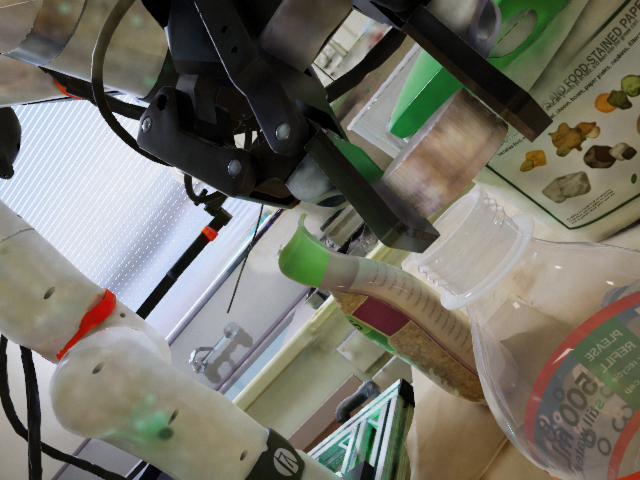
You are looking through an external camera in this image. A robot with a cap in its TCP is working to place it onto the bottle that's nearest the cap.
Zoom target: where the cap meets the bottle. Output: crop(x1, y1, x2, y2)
crop(340, 0, 640, 300)
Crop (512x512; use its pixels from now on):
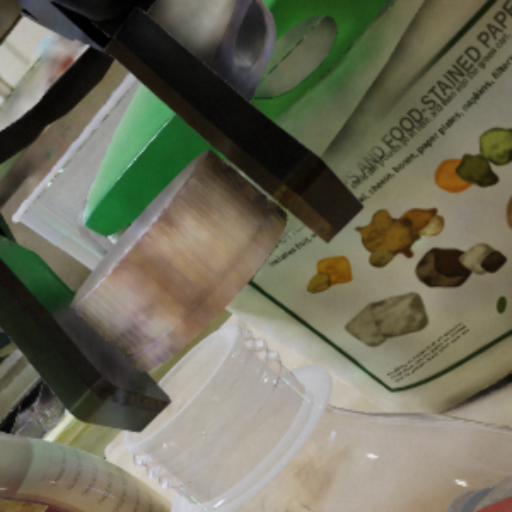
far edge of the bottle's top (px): (167, 371)
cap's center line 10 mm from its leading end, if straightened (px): (159, 249)
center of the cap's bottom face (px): (210, 294)
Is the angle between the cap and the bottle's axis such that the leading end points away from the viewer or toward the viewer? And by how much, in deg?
0 deg
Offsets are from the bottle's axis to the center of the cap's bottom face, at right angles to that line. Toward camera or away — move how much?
1.8 mm away from the camera.
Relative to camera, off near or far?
Near
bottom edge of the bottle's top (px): (122, 446)
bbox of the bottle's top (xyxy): [122, 323, 238, 448]
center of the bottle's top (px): (178, 385)
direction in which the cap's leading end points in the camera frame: [0.76, 0.64, 0.07]
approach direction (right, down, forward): [0.76, 0.64, 0.08]
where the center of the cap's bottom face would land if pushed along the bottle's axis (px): (241, 321)
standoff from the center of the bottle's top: 6.2 mm
